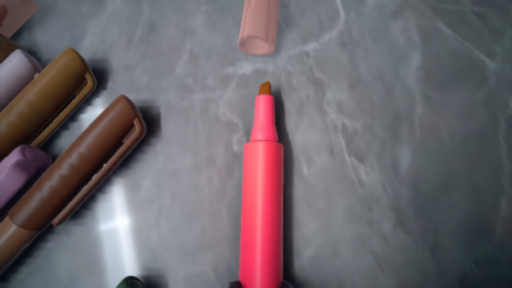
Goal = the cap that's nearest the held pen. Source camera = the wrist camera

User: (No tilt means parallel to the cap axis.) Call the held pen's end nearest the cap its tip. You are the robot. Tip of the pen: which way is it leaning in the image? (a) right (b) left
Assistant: b

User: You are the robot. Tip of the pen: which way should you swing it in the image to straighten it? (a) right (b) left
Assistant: a

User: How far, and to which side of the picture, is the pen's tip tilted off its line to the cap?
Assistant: 6° to the left

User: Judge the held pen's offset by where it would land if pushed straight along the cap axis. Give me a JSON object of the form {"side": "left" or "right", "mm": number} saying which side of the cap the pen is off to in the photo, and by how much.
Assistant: {"side": "right", "mm": 6.4}

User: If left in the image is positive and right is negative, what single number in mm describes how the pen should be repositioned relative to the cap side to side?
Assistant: +6.4 mm

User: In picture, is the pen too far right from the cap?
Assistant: Yes
